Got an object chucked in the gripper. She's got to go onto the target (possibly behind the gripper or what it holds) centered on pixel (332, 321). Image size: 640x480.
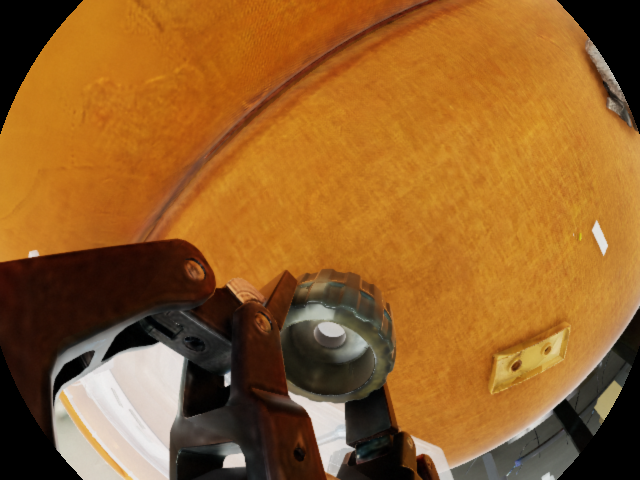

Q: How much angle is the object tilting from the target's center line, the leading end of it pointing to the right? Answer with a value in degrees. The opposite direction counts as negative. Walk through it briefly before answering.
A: Leading end at (332, 324)
20 mm back along its center line: (325, 348)
If it were straight, that would be at (325, 345)
The difference has a component of 0.9 px to the right
At about 2.32 px/mm, that's 0.9 / 2.32 = 0.4 mm
Its tail end leans asin(0.4 / 20) = 1° that way, so its leading end points to the left
=> -1
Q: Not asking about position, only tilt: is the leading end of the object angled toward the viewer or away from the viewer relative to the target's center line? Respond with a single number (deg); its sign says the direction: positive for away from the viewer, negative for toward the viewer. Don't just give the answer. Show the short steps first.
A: If it were straight, the object would be seen about 30° from end-on
It's seen about 34° from end-on
Its tail end leans 34 - 30 = 4° away from the viewer, so its leading end points toward the viewer
=> -4
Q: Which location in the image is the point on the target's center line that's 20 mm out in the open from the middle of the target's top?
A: (325, 342)
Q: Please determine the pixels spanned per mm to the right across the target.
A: 1.9
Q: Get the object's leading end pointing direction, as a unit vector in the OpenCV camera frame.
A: [0.19, -0.21, 0.96]
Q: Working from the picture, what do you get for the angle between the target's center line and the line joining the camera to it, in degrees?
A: 29
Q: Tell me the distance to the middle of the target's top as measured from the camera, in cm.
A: 12.1 cm
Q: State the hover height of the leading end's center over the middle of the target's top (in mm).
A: 2.3
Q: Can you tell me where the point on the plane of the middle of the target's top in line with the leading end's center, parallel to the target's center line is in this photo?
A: (333, 322)
